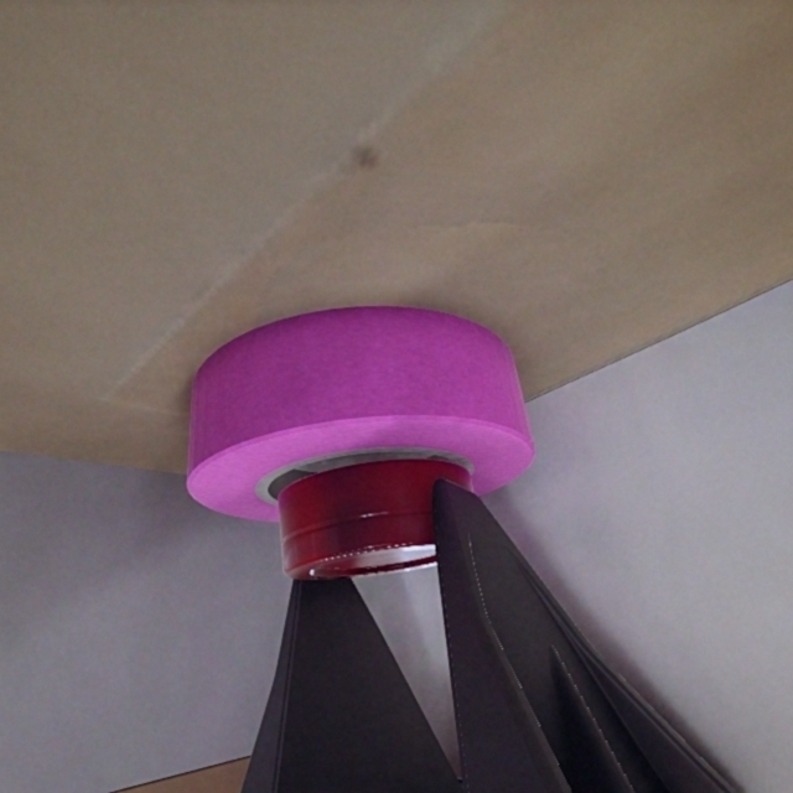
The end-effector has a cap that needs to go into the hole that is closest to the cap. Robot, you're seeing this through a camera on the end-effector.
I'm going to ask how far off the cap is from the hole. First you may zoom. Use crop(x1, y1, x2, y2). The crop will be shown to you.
crop(160, 280, 520, 640)
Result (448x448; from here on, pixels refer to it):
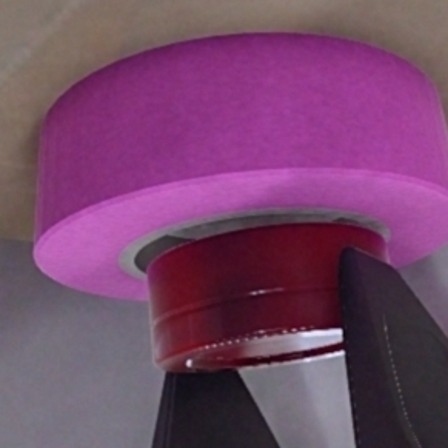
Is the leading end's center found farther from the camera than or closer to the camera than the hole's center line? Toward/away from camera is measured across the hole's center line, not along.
closer
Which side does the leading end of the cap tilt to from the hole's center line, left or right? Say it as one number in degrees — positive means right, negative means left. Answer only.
-1
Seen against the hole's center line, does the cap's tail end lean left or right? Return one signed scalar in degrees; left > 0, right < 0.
-1
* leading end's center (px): (268, 260)
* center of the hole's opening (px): (257, 254)
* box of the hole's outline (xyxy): [133, 213, 375, 284]
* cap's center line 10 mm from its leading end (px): (274, 313)
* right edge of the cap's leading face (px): (384, 245)
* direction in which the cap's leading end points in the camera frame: [-0.13, -0.90, 0.41]
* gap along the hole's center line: 2.0 mm
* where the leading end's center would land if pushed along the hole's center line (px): (267, 249)
